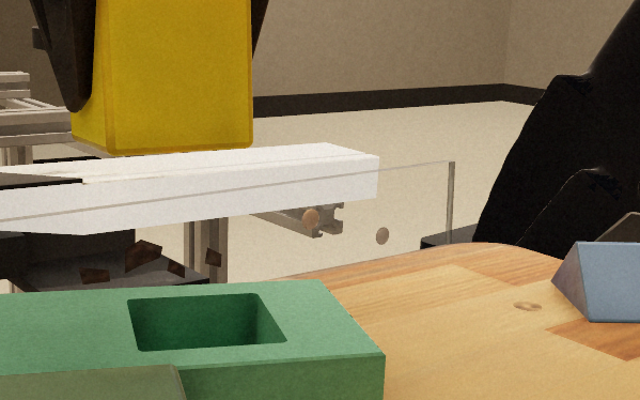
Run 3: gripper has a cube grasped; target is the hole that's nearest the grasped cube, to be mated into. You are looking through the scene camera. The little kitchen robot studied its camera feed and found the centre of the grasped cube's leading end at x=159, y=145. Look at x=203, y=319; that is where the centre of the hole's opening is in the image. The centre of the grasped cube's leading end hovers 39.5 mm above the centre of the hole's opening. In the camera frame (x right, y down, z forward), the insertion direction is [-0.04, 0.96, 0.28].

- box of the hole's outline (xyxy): [126, 292, 288, 352]
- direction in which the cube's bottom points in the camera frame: [0.01, 0.97, 0.23]

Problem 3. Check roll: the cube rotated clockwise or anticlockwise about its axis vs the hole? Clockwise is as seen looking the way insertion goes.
anticlockwise

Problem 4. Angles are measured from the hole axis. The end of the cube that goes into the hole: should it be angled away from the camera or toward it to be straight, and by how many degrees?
Away from the camera, 3.7°

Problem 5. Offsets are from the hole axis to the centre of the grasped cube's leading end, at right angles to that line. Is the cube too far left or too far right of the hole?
left

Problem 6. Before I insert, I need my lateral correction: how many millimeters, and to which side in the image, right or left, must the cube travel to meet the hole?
8.9 mm, right

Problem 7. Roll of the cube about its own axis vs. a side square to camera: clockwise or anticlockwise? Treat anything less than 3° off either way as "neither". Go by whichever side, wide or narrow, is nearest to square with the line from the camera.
anticlockwise

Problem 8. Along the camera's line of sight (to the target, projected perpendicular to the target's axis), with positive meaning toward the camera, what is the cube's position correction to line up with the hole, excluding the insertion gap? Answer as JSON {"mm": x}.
{"mm": -6.5}

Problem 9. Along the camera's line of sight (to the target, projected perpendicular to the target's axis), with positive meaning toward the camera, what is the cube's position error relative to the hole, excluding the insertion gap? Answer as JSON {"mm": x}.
{"mm": 6.5}
